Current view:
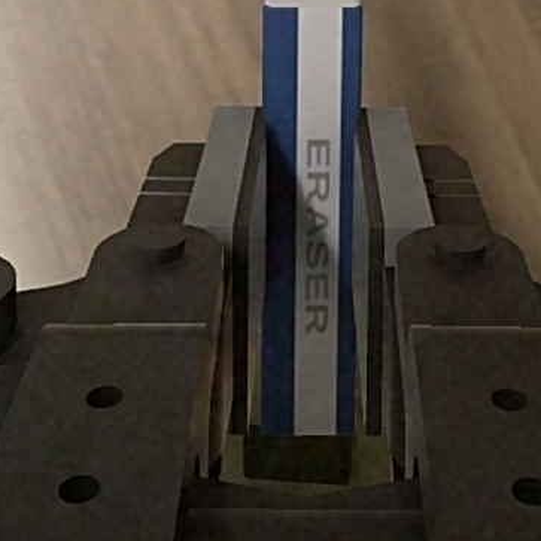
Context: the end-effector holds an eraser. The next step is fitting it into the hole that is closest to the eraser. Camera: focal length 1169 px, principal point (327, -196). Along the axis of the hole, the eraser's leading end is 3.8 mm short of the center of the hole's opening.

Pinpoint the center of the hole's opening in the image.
(301, 454)
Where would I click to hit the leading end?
(307, 418)
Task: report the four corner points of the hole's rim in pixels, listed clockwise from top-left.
(243, 424), (356, 432), (363, 486), (243, 478)
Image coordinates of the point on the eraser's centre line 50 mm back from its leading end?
(311, 58)
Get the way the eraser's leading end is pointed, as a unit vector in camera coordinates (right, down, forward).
[-0.01, 0.99, 0.14]
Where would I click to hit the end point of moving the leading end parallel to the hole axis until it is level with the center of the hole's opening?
(303, 445)
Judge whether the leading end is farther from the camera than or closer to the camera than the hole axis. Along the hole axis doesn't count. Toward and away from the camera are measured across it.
farther
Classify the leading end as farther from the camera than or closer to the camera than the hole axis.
farther
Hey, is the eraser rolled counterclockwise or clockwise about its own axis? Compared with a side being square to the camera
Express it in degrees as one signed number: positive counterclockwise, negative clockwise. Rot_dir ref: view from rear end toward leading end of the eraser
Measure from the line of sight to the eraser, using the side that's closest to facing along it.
1
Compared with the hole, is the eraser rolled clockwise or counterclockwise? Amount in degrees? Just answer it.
clockwise, 2 degrees
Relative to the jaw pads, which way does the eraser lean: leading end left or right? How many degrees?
0 degrees
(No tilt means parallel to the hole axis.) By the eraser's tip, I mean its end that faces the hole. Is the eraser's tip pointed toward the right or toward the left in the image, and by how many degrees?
Toward the right, 7°
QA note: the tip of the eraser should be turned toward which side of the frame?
Left
